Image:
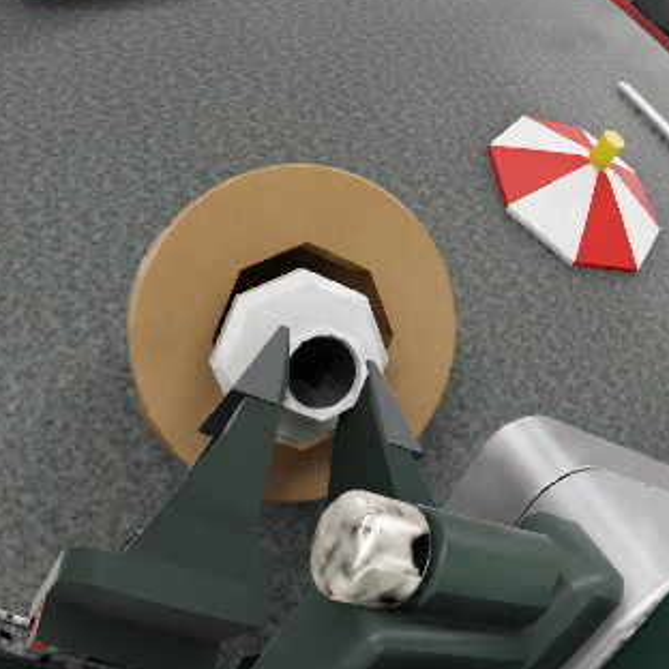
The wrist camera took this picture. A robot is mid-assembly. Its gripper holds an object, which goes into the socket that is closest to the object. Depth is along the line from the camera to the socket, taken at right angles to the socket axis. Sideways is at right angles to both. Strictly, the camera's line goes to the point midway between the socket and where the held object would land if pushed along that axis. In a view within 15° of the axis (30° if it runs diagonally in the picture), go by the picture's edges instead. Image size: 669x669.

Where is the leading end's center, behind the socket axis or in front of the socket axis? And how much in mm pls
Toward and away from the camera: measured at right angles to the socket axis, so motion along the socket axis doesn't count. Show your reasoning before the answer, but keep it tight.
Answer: Leading end at (297,358), socket at (306,338)
Gap along the axis ≈ 3.3 mm
Pushed straight in, it lands at (294,356)
Its miss has a component of 4.7 px toward the viewer
Scale that way ≈ 3.33 px/mm
Offset = 4.7 / 3.33 = 1.4 mm
So: 1.4 mm in front
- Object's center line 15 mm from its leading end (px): (313,368)
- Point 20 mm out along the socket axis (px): (331,347)
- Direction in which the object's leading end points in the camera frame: [-0.22, -0.07, 0.97]
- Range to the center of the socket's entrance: 17.3 cm
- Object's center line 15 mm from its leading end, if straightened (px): (314,367)
